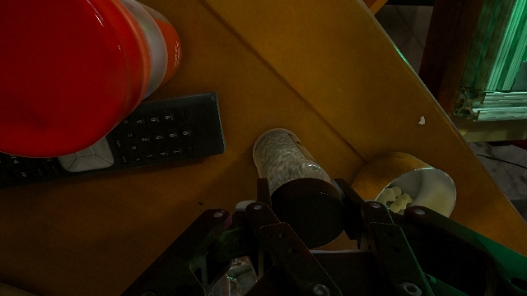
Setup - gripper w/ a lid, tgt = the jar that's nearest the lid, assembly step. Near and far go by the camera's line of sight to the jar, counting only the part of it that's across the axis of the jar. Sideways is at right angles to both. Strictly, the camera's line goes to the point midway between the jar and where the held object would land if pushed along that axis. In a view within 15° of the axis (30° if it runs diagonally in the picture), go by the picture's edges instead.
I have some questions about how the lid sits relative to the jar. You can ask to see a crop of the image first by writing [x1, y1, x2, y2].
[230, 130, 350, 250]
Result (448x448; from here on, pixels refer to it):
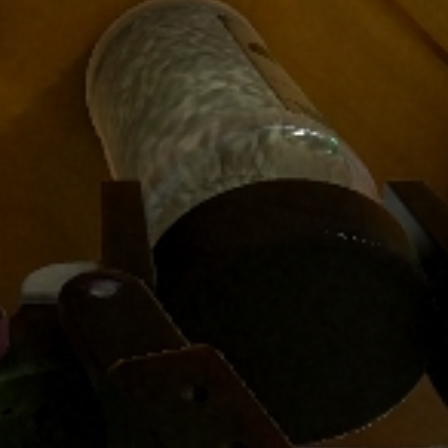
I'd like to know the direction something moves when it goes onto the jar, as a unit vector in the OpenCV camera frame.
[-0.16, -0.38, 0.91]
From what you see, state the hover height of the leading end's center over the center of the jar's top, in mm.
12
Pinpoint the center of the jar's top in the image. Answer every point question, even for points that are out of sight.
(262,244)
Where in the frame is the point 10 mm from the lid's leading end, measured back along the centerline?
(288,335)
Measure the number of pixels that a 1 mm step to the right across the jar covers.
5.8
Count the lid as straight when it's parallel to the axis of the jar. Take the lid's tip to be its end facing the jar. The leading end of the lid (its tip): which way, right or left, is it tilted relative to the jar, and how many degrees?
Right, 10.1°
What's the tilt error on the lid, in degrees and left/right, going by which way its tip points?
10.1° right
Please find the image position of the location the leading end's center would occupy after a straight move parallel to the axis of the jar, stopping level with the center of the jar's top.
(255,247)
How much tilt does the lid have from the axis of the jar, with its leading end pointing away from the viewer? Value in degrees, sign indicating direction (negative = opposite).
-3.1
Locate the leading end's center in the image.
(277,290)
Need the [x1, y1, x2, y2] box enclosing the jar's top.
[138, 130, 384, 347]
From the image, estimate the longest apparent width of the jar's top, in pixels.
253
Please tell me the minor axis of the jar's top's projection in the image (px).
206
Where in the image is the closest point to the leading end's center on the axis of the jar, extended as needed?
(285,286)
